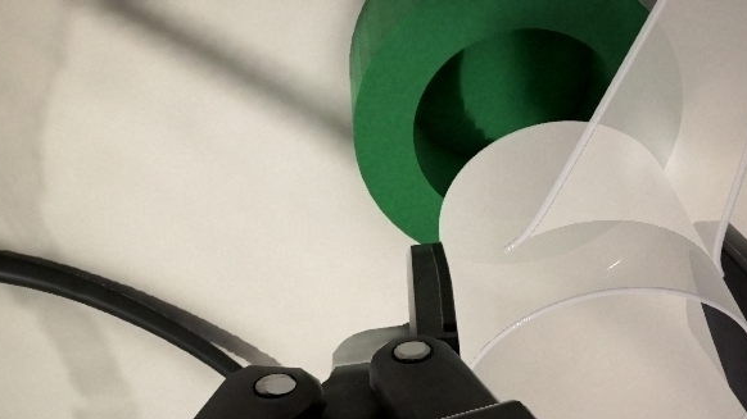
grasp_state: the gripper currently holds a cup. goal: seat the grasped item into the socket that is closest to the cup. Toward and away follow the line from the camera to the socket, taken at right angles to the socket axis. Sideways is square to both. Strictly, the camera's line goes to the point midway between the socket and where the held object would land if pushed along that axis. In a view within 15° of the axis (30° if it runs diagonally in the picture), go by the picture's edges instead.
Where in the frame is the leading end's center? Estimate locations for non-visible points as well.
(550, 210)

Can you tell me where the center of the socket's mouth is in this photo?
(518, 130)

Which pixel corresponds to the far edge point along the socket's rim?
(551, 211)

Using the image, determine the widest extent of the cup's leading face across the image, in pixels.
224 px

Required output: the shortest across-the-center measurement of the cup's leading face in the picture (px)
169 px

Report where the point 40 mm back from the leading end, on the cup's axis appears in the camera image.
(596, 363)

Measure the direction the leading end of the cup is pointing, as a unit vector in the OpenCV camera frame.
[-0.05, -0.63, 0.77]

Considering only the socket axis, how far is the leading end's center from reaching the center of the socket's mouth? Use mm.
30.5 mm

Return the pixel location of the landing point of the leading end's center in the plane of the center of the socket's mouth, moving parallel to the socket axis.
(522, 138)

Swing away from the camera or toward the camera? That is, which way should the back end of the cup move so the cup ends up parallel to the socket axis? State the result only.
Toward

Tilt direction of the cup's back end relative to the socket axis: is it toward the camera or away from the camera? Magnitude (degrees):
Away, 6 degrees

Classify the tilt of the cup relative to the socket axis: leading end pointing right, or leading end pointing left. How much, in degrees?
Right, 3 degrees

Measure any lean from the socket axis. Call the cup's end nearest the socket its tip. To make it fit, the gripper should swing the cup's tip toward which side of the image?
Left

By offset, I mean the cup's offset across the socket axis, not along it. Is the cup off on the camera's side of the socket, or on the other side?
the other side

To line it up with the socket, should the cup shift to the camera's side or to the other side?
the camera's side
